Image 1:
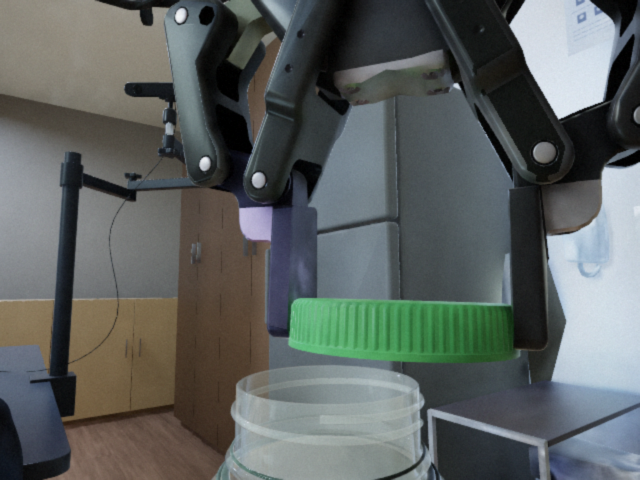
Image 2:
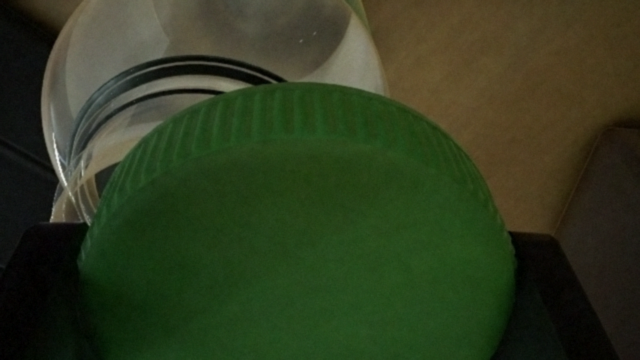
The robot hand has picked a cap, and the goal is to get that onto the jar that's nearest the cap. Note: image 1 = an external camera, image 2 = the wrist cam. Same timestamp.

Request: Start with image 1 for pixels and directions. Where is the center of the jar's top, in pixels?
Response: (327, 380)
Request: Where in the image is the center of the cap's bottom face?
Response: (398, 346)
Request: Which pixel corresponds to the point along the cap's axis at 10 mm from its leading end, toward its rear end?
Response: (398, 309)
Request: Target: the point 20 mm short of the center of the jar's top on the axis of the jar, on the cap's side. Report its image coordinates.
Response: (326, 304)
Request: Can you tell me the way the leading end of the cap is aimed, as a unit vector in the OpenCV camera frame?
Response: [-0.03, 0.99, -0.14]
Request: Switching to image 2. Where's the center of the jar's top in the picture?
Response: (194, 263)
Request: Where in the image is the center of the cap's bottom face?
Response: (299, 265)
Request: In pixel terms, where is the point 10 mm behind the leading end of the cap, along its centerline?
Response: (300, 315)
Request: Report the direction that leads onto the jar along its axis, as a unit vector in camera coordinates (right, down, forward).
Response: [-0.03, -0.58, 0.81]
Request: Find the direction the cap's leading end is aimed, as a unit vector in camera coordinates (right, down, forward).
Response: [-0.05, -0.55, 0.83]
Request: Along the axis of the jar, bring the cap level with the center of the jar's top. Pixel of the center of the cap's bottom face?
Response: (299, 228)
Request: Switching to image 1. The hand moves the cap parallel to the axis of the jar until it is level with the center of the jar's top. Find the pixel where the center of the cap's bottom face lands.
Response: (399, 379)
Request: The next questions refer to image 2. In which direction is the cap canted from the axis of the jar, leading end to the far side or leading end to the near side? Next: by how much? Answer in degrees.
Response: far side, 2 deg
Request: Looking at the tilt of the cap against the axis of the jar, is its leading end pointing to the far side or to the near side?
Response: far side
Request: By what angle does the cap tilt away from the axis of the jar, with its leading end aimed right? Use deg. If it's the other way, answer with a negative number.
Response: -1
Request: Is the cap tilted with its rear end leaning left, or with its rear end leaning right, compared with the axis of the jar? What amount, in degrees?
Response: right, 1 deg
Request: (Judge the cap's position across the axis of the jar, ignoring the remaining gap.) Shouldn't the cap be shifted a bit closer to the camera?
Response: No
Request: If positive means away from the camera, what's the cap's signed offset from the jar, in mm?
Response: -10.1 mm
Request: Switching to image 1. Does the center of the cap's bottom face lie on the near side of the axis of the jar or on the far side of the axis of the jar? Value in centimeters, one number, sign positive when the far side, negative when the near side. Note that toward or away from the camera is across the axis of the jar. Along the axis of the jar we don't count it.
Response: 0.30
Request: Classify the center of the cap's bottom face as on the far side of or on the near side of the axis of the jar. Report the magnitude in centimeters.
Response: far side, 0.30 cm
